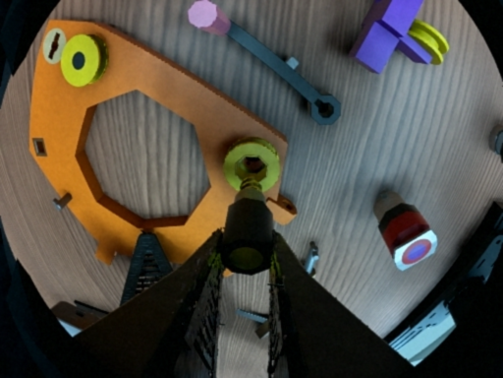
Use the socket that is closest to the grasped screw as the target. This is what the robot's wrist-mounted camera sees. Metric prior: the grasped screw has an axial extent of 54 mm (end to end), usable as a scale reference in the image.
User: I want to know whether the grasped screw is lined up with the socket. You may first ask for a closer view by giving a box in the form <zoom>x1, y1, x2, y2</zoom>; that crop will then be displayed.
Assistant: <zoom>190, 130, 300, 240</zoom>
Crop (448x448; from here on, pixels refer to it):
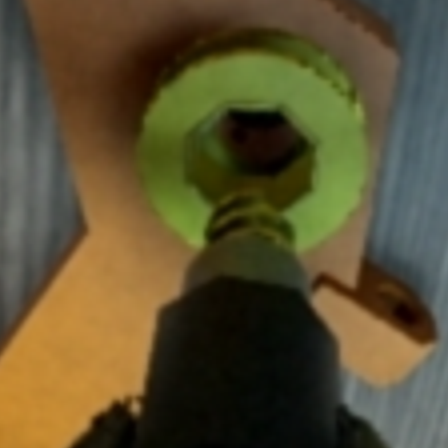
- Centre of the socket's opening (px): [251, 164]
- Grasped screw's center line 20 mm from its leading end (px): [244, 311]
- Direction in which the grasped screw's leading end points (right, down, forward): [0.03, -0.54, 0.84]
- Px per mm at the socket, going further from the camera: 6.1
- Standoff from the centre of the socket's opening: 11.6 mm
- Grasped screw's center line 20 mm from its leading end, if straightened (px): [243, 309]
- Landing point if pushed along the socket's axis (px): [254, 183]

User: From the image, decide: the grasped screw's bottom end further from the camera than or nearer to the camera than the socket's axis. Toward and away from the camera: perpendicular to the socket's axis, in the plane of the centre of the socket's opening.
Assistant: Further
